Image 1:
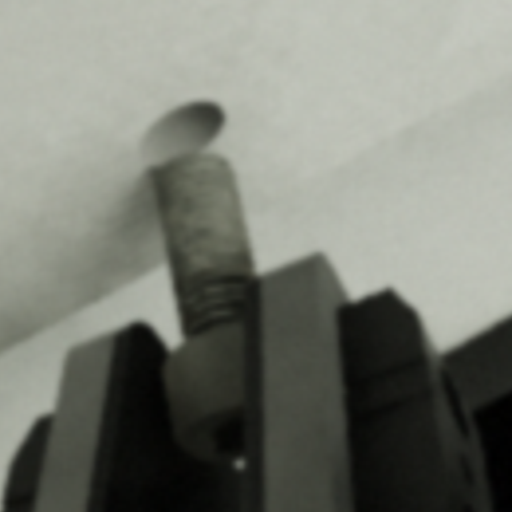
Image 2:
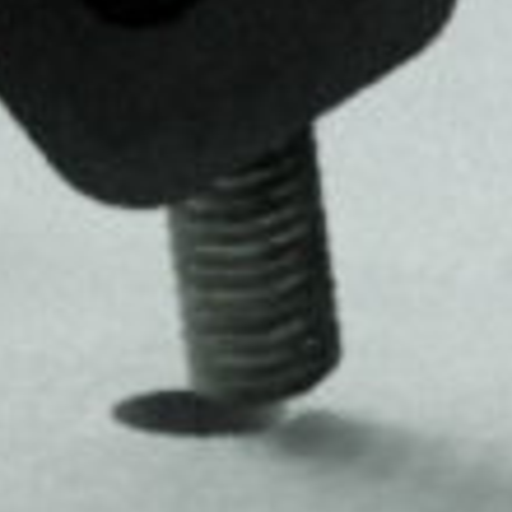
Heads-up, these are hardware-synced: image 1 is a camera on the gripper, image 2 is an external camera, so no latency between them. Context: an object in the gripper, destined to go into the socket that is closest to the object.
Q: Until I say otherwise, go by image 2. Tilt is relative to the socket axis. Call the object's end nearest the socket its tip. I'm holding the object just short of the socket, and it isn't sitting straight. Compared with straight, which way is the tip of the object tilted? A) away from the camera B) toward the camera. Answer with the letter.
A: A
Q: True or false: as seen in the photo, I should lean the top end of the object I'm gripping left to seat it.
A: False
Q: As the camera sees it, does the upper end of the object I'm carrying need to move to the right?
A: Yes
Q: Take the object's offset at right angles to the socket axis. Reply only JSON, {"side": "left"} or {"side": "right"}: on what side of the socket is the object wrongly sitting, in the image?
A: {"side": "right"}
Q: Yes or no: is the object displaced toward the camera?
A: Yes
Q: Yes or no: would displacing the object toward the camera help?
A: No
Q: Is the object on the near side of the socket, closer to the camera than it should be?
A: Yes
